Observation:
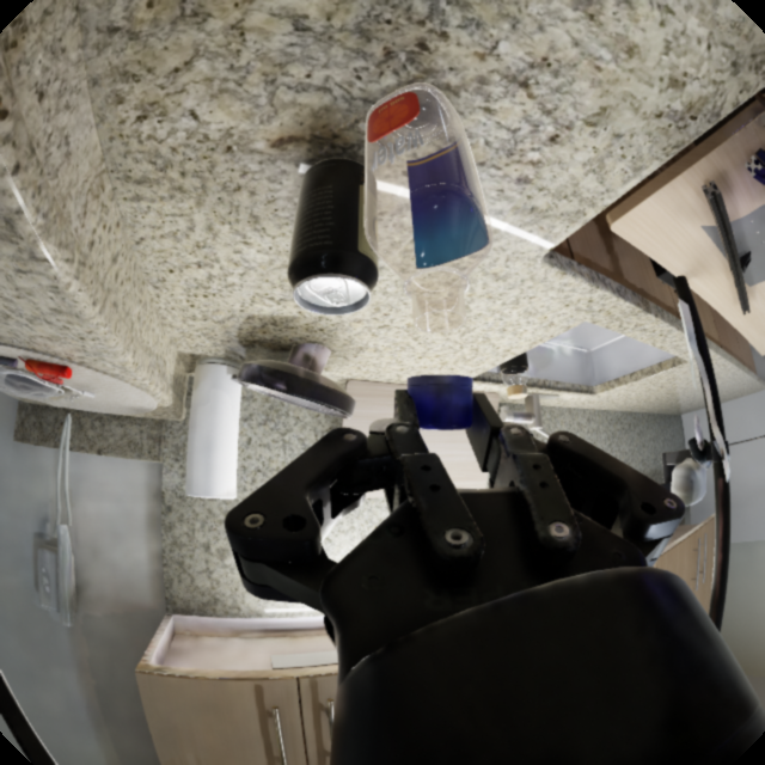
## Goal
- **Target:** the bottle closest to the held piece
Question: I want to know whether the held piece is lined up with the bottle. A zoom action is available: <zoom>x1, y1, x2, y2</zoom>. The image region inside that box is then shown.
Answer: <zoom>330, 290, 530, 490</zoom>
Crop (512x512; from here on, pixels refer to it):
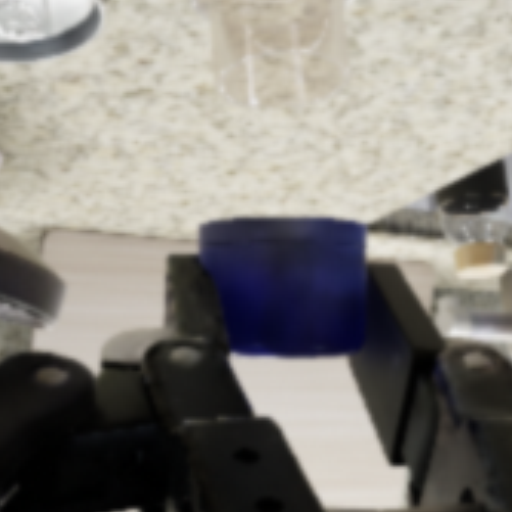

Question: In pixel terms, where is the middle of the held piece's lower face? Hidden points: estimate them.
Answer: (282, 225)

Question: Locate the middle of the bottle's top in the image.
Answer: (282, 80)

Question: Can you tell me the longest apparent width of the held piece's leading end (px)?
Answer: 168

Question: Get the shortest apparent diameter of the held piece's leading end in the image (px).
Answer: 19

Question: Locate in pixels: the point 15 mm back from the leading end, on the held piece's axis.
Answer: (282, 309)

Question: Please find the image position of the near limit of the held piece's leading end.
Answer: (280, 215)

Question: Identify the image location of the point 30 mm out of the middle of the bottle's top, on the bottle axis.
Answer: (295, 239)

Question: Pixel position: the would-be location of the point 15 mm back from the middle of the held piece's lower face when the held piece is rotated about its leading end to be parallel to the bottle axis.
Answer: (287, 307)

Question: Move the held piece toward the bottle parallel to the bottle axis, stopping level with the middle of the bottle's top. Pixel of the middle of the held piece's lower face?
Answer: (272, 99)

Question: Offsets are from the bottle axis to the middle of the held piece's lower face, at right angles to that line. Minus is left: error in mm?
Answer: -2.1 mm

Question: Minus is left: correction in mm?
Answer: 2.1 mm

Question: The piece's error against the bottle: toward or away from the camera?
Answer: Away

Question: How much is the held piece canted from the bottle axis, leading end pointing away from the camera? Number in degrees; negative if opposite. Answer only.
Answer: -10

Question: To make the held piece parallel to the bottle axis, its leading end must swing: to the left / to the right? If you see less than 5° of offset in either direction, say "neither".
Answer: neither

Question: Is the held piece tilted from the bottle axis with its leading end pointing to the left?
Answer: No
